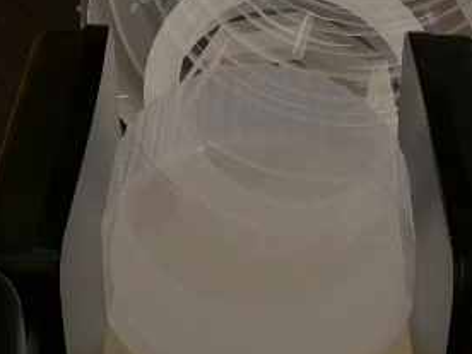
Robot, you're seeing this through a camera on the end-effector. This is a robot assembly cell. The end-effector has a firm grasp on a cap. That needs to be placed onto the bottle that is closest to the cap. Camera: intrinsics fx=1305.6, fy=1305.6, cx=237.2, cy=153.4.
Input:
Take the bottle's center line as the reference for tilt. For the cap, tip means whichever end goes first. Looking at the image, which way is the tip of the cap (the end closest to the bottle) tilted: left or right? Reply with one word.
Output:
left
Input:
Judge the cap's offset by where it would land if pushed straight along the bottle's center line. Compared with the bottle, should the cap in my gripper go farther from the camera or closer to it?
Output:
It should go closer to the camera.
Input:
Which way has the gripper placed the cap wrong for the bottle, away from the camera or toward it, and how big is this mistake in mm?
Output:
Away from the camera, 3 mm.
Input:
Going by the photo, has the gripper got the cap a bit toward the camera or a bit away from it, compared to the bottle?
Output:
A bit away from the camera, 3 mm.
